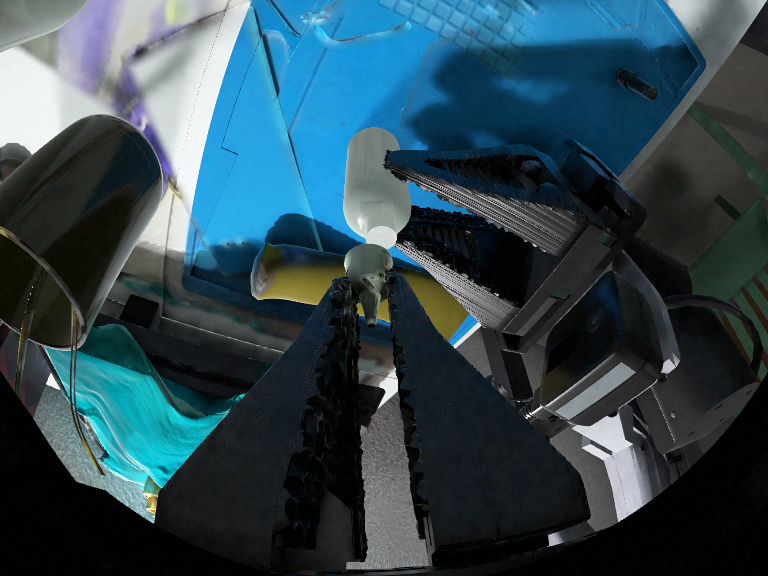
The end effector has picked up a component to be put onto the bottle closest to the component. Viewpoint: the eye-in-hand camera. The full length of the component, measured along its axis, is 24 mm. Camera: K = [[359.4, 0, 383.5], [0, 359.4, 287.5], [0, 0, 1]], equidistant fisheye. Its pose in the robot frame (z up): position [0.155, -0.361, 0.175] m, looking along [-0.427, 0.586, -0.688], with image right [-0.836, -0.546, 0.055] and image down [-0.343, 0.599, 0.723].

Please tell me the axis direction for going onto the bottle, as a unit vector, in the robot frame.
[0.00, 0.00, -1.00]
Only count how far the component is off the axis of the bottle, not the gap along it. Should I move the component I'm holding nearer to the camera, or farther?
I should move it farther.
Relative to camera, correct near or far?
Far
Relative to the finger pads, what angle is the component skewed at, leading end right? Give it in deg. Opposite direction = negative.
0
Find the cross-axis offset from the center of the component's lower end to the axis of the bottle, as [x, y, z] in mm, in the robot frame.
[-5.8, 0.4, 0.0]
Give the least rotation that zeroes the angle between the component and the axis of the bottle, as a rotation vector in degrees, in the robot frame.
[3, 2, 0]
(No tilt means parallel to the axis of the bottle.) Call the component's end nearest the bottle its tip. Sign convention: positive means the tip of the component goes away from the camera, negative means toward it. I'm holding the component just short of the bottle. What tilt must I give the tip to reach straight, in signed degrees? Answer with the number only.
4
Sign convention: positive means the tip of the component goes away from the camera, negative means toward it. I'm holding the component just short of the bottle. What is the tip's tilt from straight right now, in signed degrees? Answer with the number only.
-4
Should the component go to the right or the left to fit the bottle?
It should go to the right.
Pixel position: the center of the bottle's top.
(381, 238)
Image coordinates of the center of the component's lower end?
(368, 260)
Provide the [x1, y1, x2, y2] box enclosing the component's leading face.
[344, 243, 392, 276]
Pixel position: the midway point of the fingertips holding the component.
(370, 289)
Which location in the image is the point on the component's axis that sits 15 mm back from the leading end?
(370, 299)
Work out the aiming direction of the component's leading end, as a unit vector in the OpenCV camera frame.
[-0.06, -0.77, 0.63]
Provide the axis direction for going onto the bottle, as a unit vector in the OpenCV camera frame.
[-0.05, -0.72, 0.69]
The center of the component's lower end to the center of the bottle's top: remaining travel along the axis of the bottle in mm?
15.2 mm
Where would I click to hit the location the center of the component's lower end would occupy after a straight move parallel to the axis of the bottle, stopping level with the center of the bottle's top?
(367, 230)
